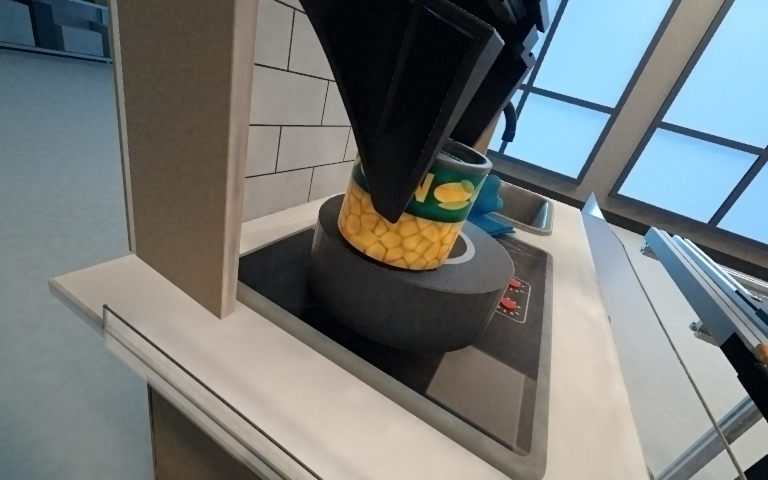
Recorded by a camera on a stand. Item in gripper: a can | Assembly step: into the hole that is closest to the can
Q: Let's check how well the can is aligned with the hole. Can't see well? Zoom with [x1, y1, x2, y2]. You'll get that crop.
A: [230, 130, 530, 430]
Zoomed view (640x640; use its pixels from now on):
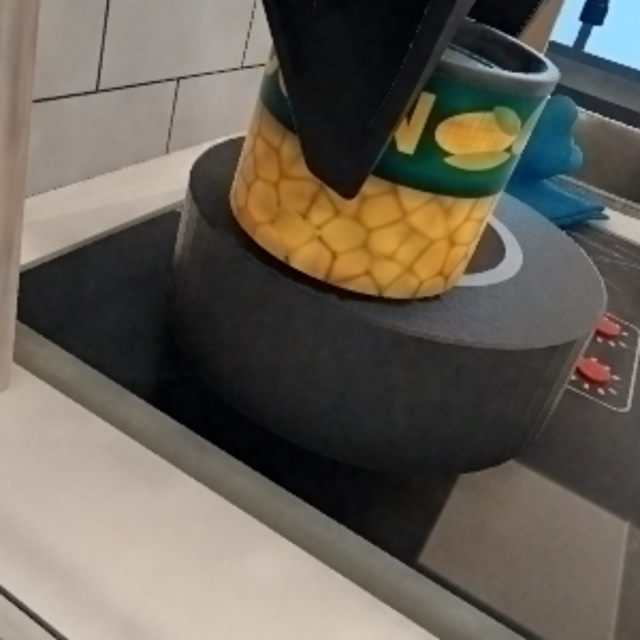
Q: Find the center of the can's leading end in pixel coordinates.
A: (348, 225)
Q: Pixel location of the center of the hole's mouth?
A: (400, 214)
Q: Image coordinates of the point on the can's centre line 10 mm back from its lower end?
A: (360, 192)
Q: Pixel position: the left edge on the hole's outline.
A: (297, 181)
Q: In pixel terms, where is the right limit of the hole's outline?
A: (505, 249)
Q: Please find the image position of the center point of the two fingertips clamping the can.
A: (385, 151)
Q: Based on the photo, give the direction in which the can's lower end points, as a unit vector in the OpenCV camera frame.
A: [-0.30, 0.84, 0.46]
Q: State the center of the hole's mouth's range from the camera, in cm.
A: 21.5 cm
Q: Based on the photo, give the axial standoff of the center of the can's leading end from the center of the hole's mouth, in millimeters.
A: 4 mm
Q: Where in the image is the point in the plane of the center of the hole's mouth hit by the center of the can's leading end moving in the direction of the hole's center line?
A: (345, 236)
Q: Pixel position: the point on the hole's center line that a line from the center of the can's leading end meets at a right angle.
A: (404, 204)
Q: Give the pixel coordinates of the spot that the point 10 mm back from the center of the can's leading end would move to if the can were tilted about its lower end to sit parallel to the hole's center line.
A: (359, 191)
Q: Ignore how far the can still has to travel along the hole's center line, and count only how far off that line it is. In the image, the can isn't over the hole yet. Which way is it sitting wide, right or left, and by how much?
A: Left, 13 mm
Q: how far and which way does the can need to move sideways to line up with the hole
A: 13 mm right
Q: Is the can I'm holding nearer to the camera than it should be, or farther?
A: It's nearer than it should be.
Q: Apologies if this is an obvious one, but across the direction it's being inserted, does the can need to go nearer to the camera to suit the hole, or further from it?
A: further
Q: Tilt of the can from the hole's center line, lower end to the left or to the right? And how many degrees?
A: left, 3°
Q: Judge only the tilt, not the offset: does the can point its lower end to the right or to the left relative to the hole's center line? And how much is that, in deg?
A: left, 3°
